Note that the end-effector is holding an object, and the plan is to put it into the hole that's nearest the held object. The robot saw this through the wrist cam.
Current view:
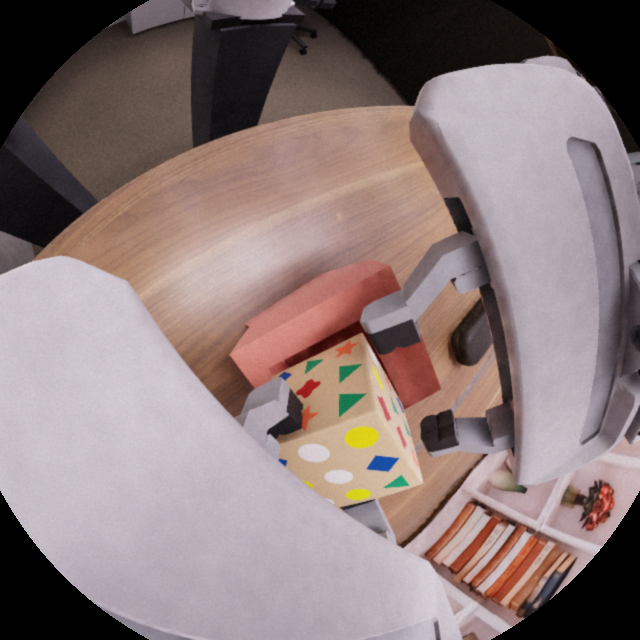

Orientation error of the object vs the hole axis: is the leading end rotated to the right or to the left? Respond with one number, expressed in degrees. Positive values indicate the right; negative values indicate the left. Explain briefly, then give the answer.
Leading end at (339, 392)
50 mm back along its center line: (339, 464)
If it were straight, that would be at (350, 458)
The difference has a component of 12.4 px to the left
At about 2.44 px/mm, that's 12.4 / 2.44 = 5.1 mm
Its tail end leans asin(5.1 / 50) = 6° that way, so its leading end points to the right
Answer: 6
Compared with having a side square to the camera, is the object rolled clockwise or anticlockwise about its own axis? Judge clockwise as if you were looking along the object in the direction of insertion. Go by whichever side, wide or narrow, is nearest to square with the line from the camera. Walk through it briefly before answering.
Across its leading end, its midline runs from (298, 408) to (384, 372)
Square to the camera, that would run from (291, 391) to (388, 391)
So it's rolled about 29° anticlockwise
Answer: Anticlockwise
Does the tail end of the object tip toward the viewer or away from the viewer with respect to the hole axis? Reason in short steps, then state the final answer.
Leading end at (339, 392)
50 mm back along its center line: (339, 464)
If it were straight, that would be at (350, 458)
The difference has a component of 4.9 px away from the viewer
At about 1.46 px/mm, that's 4.9 / 1.46 = 3.4 mm
Its tail end leans asin(3.4 / 50) = 4° that way, so its leading end points toward the viewer
Answer: Away
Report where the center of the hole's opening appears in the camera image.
(337, 384)
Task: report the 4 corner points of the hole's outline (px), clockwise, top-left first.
(267, 368), (360, 319), (399, 396), (318, 434)
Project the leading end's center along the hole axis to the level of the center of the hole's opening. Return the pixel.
(339, 387)
